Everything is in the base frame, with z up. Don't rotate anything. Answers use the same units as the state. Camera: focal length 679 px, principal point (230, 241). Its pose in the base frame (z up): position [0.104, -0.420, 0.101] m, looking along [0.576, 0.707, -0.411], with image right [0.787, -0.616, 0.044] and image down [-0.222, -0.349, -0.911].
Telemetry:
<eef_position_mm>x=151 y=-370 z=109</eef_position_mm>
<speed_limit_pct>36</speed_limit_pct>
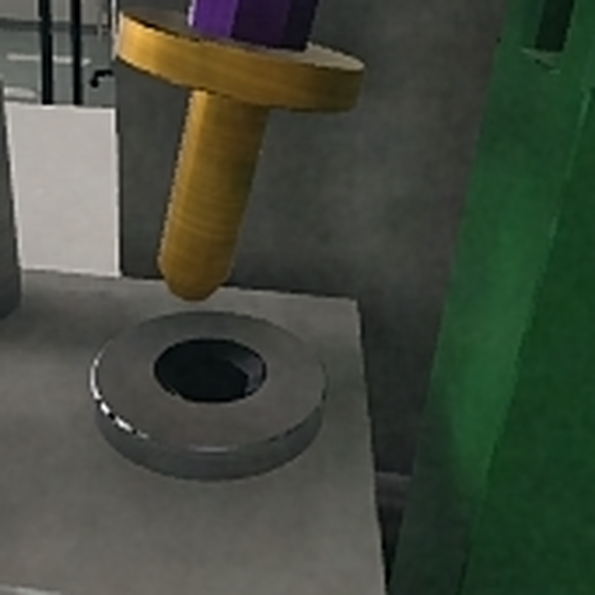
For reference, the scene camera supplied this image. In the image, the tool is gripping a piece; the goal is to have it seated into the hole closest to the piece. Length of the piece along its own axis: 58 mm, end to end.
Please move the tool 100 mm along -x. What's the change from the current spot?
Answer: x=-100 y=0 z=0
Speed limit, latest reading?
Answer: 36%
